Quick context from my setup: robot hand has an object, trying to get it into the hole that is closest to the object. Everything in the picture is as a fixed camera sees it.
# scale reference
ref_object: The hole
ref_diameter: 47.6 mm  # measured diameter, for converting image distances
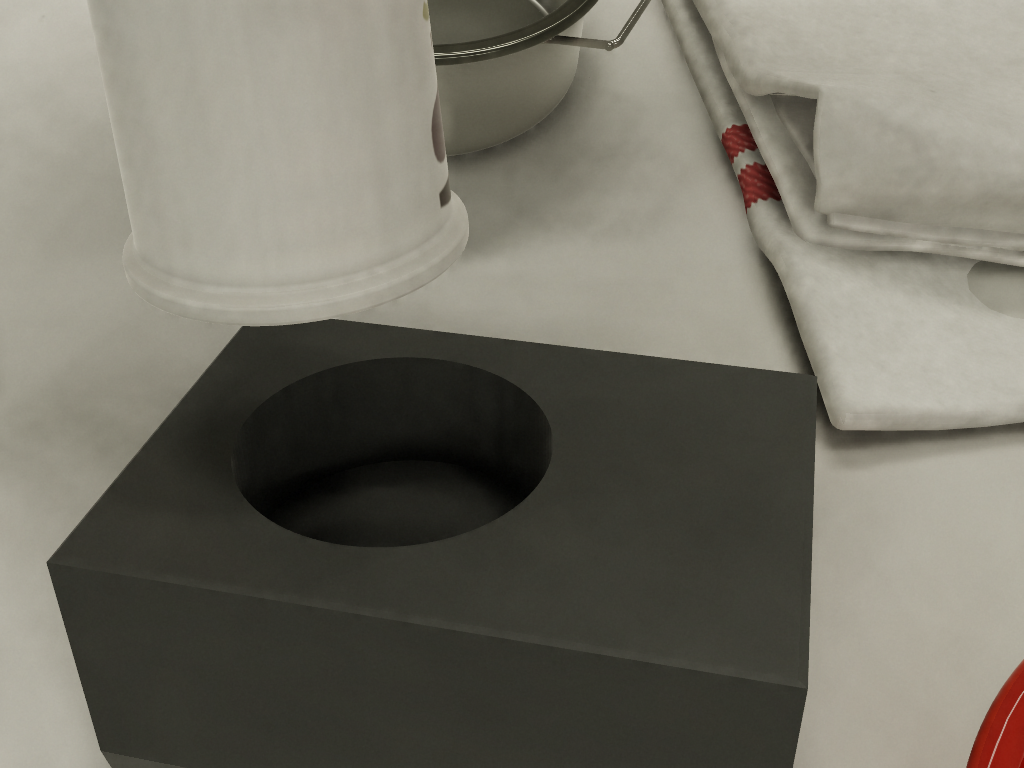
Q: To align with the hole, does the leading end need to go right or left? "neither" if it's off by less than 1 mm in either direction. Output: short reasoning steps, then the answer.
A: Leading end at x=300, y=245, hole at x=393, y=441
Gap along the axis ≈ 32.2 mm
Pushed straight in, it lands at x=321, y=438
Its miss has a component of 71.3 px left
Scale that way ≈ 6.74 px/mm
Offset = 71.3 / 6.74 = 10.6 mm
Answer: right
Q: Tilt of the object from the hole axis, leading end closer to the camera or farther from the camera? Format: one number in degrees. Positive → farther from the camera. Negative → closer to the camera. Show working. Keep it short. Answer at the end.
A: If it were straight, the object would be seen about 64° from end-on
It's seen about 66° from end-on
Its tail end leans 66 - 64 = 2° farther from the camera, so its leading end points closer to the camera
Answer: -2
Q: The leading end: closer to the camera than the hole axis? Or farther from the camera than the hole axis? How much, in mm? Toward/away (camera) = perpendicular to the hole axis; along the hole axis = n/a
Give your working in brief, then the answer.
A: Leading end at x=300, y=245, hole at x=393, y=441
Gap along the axis ≈ 32.2 mm
Pushed straight in, it lands at x=321, y=438
Its miss has a component of 9.8 px farther from the camera
Scale that way ≈ 3.89 px/mm
Offset = 9.8 / 3.89 = 2.5 mm
Answer: farther, 2.5 mm
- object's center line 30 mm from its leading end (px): x=264, y=21
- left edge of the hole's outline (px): x=231, y=457
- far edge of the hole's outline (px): x=382, y=358
